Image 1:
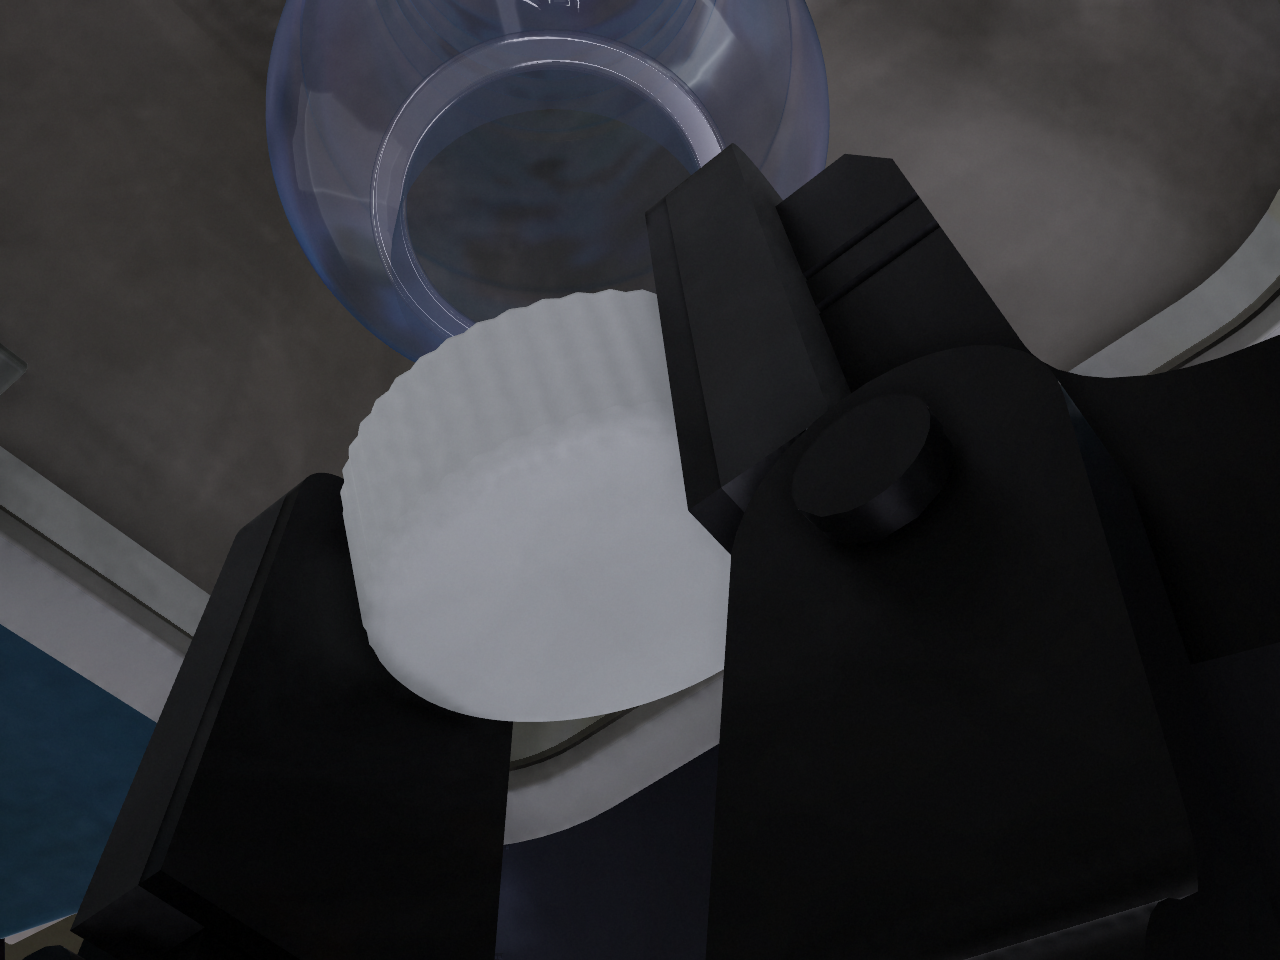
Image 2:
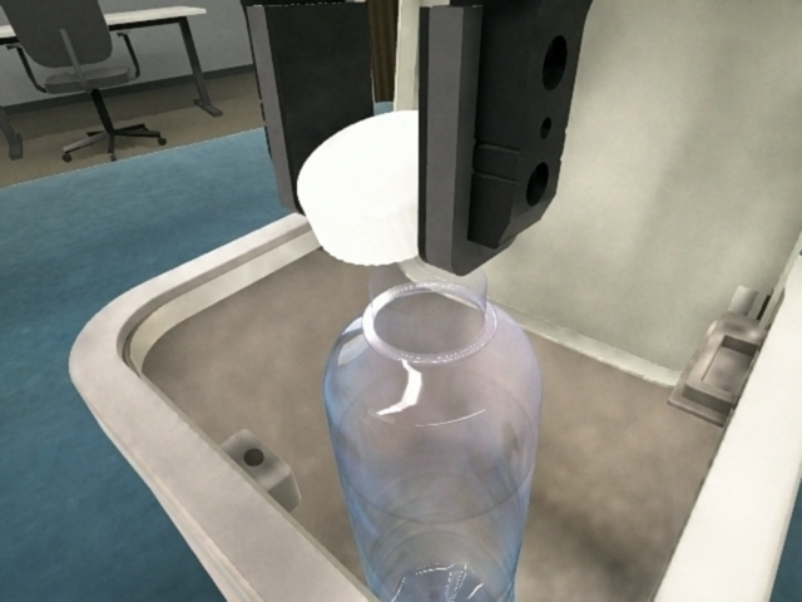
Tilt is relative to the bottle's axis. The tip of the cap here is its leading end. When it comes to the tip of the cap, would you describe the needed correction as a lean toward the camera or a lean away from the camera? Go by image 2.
Toward
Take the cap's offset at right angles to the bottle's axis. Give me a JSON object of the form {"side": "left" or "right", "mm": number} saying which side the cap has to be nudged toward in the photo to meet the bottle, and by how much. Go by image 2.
{"side": "right", "mm": 5.8}
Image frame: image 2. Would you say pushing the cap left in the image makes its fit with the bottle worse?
Yes
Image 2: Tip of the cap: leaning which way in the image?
Right
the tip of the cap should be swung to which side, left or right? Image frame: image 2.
left
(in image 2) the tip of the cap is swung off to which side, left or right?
right
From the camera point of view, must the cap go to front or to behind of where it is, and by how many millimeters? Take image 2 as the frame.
To behind, 1.5 mm
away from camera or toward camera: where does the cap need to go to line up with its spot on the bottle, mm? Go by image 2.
away from camera, 1.5 mm
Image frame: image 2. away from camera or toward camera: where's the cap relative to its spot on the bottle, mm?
toward camera, 1.5 mm
